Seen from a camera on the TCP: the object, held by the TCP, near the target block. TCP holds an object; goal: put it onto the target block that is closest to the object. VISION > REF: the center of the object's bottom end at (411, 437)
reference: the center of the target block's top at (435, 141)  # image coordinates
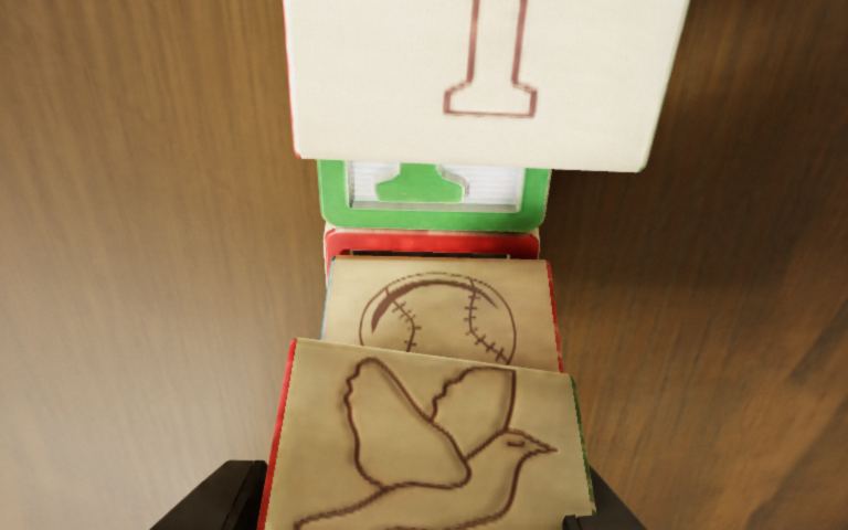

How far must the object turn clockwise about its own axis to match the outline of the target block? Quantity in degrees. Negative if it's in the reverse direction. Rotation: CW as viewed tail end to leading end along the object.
-9

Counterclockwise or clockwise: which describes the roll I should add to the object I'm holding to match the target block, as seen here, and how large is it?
Counterclockwise, 9°.

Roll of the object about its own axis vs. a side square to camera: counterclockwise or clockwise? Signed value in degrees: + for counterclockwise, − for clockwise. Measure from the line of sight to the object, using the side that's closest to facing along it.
-9

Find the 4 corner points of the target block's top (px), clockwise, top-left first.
(304, 28), (574, 36), (543, 235), (319, 229)

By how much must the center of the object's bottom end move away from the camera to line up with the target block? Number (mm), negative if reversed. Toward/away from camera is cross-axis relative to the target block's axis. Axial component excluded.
-19.6

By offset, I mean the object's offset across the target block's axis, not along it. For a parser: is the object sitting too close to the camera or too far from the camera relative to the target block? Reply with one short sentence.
It is too far from the camera.

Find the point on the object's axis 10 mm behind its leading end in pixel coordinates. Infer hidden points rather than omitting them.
(409, 510)

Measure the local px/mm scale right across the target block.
8.0

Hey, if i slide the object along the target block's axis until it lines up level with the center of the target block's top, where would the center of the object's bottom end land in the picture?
(416, 255)

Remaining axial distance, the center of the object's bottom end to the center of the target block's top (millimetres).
30.5 mm

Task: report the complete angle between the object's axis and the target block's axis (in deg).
5 degrees
